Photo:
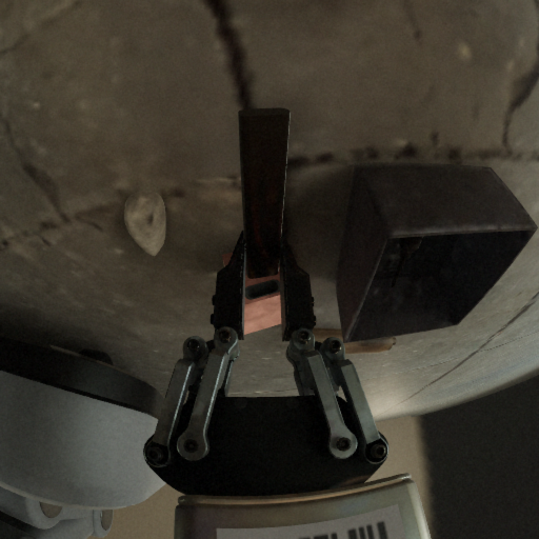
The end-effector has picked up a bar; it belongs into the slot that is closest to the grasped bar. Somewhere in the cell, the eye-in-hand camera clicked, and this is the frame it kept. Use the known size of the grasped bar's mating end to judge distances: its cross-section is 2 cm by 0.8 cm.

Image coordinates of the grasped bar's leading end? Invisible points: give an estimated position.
(262, 272)
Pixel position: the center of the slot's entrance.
(262, 289)
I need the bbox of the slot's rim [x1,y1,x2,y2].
[247, 281, 278, 297]
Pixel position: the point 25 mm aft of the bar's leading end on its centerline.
(262, 244)
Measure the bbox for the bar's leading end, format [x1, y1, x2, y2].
[246, 265, 278, 279]
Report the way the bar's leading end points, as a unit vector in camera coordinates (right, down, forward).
[-0.03, 0.61, 0.79]
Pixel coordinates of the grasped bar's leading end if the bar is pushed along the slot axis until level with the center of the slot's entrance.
(262, 283)
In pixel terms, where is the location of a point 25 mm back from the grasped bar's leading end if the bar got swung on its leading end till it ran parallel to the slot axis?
(262, 245)
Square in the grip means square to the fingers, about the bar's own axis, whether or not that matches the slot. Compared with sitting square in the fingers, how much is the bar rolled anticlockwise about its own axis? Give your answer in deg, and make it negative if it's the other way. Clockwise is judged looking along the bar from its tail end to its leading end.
11
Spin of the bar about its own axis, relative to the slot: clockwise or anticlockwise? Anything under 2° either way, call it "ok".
Clockwise
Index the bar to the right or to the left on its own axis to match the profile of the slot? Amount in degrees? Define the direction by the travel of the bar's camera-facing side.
6° right
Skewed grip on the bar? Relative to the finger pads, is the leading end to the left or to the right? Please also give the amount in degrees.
1° right
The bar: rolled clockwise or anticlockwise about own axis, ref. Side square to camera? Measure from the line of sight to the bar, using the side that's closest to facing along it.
Anticlockwise
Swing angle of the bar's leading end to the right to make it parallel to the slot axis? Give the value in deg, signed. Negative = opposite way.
1
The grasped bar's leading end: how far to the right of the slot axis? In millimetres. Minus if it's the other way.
0
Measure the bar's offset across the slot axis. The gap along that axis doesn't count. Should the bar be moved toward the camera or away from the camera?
toward the camera
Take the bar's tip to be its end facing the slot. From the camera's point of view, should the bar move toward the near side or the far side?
Toward the near side.
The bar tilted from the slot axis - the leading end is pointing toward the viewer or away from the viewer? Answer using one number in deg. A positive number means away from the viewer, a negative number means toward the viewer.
-1
